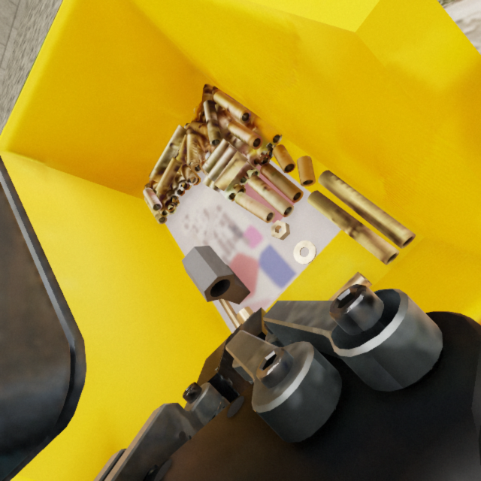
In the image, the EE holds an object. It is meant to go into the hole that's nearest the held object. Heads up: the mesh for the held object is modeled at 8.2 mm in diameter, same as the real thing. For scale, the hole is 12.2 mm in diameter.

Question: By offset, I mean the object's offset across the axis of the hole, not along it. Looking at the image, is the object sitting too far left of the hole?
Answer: No
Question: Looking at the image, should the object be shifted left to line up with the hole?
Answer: Yes
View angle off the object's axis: 70 deg
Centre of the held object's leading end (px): [243, 312]
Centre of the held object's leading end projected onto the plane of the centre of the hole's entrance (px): [227, 292]
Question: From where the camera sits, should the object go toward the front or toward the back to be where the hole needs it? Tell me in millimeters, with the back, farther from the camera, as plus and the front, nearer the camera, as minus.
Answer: -8.0 mm
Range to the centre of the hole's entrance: 15.5 cm
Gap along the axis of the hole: 14.9 mm
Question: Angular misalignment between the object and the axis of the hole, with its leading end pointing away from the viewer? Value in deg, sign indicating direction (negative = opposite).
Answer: -5
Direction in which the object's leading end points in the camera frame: [-0.57, -0.64, 0.52]
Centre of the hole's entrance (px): [220, 288]
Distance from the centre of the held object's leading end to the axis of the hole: 8.2 mm
